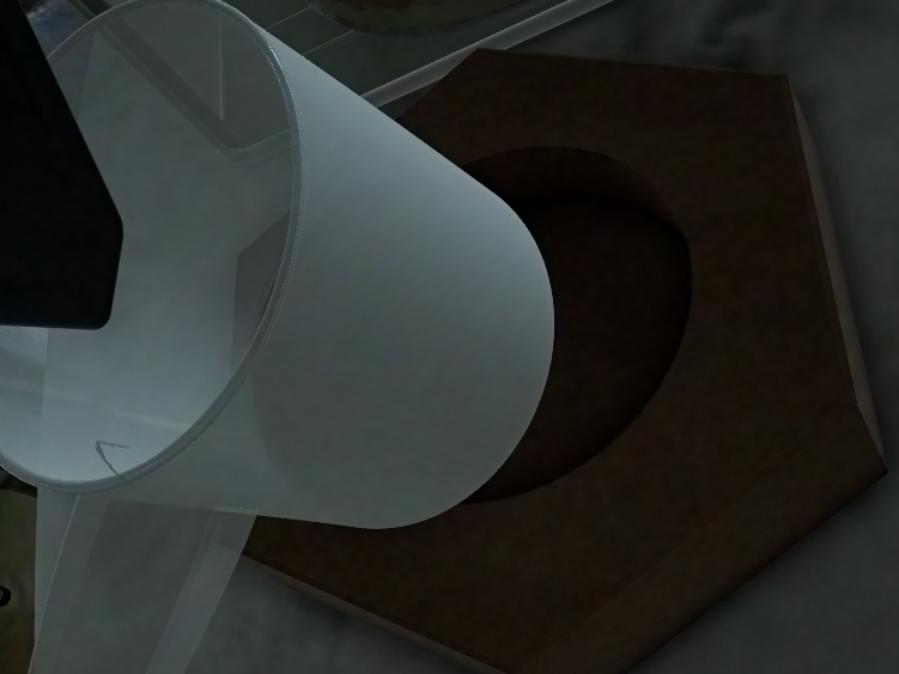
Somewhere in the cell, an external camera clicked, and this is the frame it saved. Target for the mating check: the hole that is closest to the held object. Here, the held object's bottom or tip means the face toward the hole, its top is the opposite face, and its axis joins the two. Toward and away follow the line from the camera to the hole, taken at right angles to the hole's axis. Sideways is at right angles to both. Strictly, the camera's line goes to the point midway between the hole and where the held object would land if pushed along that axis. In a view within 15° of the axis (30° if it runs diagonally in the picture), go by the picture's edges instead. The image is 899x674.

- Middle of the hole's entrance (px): (490, 315)
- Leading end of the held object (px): (395, 349)
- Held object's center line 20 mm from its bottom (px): (294, 309)
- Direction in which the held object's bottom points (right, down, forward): [0.59, 0.20, 0.78]
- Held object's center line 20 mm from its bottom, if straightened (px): (310, 265)
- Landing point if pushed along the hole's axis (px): (418, 372)
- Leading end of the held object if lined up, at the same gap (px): (469, 290)

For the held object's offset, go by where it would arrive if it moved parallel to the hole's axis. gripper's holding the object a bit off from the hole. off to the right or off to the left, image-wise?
to the left

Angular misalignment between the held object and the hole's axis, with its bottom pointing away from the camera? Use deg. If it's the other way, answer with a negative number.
7

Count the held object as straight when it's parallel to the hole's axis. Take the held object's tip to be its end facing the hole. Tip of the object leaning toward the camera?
No

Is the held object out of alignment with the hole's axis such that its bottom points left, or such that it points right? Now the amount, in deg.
13° right

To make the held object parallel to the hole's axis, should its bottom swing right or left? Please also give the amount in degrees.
13° left
